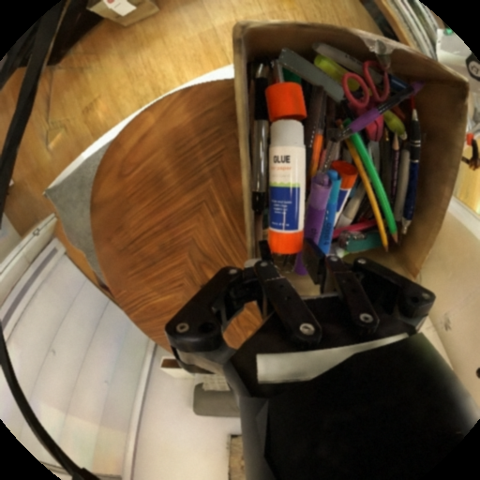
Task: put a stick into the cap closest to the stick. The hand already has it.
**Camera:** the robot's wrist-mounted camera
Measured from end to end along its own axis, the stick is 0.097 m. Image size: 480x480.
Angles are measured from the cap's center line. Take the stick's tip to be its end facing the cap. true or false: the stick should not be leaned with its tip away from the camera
true
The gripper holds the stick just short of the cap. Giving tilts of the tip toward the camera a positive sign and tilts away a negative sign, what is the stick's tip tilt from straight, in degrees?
-5°
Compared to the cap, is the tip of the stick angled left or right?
Right.
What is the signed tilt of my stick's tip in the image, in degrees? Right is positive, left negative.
6°
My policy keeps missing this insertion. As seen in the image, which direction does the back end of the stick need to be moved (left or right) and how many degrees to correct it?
Right, 6 degrees
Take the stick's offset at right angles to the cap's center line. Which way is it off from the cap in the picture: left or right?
Left
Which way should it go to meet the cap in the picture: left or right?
Right
